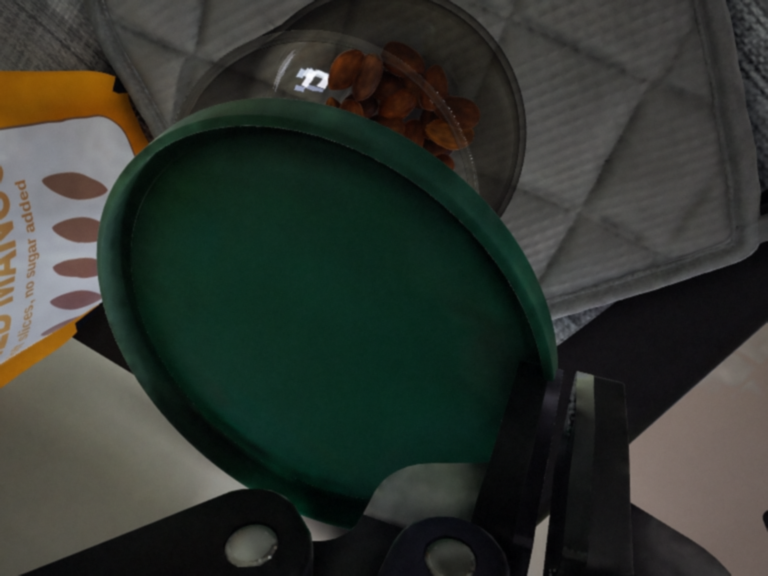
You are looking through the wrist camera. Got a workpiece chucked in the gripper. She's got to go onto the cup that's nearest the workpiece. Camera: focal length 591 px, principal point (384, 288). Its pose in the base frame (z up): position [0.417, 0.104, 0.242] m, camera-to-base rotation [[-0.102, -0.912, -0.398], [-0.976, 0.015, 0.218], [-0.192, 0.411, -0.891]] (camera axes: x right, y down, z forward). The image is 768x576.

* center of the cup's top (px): (315, 206)
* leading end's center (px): (314, 342)
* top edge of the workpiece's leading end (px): (279, 97)
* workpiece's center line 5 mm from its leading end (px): (302, 358)
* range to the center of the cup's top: 12.9 cm
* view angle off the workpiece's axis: 47 deg
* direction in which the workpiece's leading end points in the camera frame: [0.35, -0.52, 0.78]
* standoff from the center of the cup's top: 24 mm
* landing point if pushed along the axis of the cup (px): (345, 290)
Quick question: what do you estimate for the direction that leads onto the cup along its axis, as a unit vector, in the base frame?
[0.00, 0.00, -1.00]
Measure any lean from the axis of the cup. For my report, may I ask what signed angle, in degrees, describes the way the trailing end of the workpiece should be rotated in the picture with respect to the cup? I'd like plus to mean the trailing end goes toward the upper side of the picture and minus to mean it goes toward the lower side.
+8°
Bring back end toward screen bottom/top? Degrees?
Toward screen top, 8°
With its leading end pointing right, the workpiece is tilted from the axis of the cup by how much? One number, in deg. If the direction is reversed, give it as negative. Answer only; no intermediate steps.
10
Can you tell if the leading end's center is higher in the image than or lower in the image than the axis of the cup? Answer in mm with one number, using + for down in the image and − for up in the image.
19
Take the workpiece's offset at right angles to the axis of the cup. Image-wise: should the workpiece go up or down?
Up
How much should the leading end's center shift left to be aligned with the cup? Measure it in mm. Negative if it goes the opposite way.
6
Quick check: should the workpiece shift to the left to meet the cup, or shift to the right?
It should shift to the left.
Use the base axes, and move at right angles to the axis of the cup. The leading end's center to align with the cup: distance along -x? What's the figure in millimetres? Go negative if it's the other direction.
-20
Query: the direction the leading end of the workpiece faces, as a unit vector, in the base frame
[0.13, -0.18, -0.97]
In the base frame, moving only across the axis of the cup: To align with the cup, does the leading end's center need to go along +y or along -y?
+y
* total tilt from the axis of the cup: 13 deg
